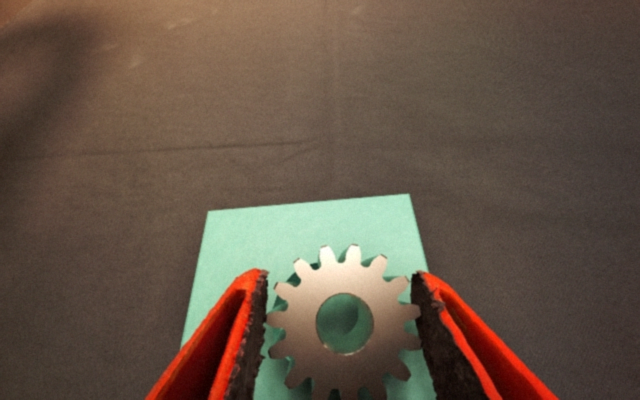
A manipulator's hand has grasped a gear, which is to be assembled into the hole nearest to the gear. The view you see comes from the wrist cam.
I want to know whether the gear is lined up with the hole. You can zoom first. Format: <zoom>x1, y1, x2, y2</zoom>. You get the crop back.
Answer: <zoom>220, 120, 500, 400</zoom>
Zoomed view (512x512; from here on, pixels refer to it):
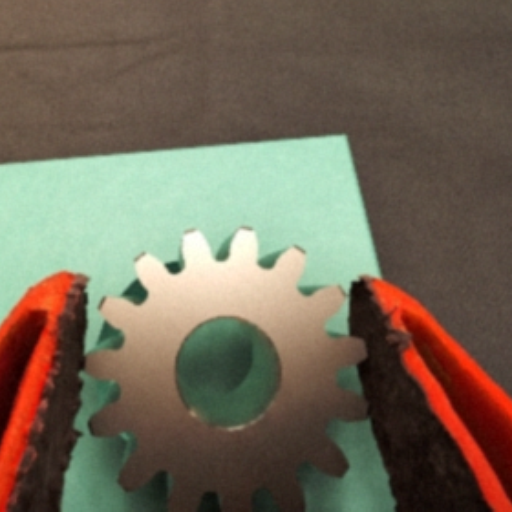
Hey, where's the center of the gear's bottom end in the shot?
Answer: [213, 352]
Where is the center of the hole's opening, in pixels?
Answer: [193, 352]
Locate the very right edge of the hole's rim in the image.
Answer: [294, 350]
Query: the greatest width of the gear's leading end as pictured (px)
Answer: 237 px
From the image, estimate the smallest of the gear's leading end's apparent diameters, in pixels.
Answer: 221 px
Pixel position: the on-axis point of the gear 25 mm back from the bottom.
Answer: [227, 371]
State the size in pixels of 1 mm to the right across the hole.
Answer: 4.6
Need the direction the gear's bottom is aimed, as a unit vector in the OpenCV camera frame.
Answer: [-0.03, 0.25, 0.97]
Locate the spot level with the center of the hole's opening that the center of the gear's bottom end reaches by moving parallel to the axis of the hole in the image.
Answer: [217, 370]
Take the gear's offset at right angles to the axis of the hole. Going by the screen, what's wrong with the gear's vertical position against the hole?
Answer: It's low
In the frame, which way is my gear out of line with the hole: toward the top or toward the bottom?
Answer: bottom
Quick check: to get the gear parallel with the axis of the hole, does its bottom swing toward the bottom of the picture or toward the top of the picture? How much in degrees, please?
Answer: Down, 19.9°
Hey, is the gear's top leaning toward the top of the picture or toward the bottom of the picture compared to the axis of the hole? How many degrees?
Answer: Down, 19.9°
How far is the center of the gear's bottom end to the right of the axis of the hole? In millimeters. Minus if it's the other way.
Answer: 5.1
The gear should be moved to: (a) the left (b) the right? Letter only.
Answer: a
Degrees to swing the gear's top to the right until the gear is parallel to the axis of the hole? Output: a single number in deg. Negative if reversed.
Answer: -7.1
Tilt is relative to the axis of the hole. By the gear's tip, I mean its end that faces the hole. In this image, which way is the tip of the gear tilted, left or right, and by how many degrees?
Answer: Left, 7.1 degrees
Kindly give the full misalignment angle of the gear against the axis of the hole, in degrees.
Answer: 21.2°
